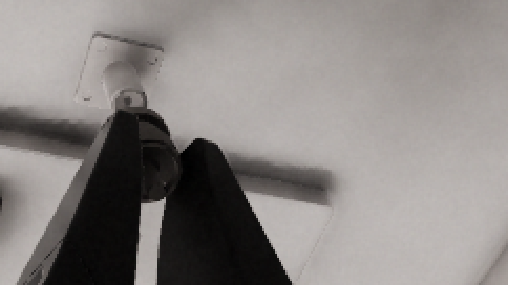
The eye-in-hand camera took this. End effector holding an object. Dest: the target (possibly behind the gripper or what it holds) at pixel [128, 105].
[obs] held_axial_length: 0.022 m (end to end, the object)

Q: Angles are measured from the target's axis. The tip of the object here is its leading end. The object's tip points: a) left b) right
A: a

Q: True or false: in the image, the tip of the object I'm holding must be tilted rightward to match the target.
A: True

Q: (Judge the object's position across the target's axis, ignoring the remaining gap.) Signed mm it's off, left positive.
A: 1.4 mm

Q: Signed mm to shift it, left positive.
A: -1.4 mm

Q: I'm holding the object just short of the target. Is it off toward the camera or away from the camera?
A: It's off away from the camera.

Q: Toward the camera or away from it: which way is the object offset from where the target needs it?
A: Away

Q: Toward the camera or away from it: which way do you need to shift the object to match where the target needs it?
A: Toward
